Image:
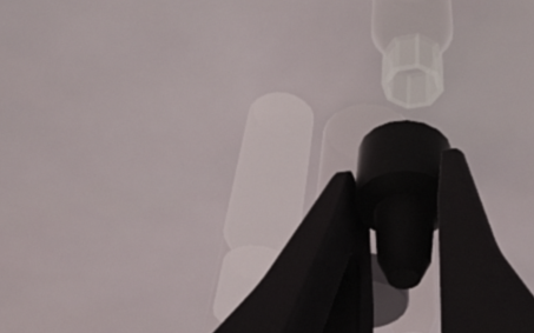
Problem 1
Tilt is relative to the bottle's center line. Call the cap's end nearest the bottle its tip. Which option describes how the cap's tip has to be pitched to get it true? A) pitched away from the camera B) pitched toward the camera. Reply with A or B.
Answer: B
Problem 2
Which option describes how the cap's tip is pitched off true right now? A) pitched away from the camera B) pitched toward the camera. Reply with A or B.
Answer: A
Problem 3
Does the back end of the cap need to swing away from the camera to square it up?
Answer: Yes
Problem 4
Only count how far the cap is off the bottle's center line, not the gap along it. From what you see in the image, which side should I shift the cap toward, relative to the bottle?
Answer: The right
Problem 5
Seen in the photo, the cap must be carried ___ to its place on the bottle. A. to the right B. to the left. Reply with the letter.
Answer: A
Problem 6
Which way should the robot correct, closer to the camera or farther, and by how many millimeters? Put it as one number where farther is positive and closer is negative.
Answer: +5 mm
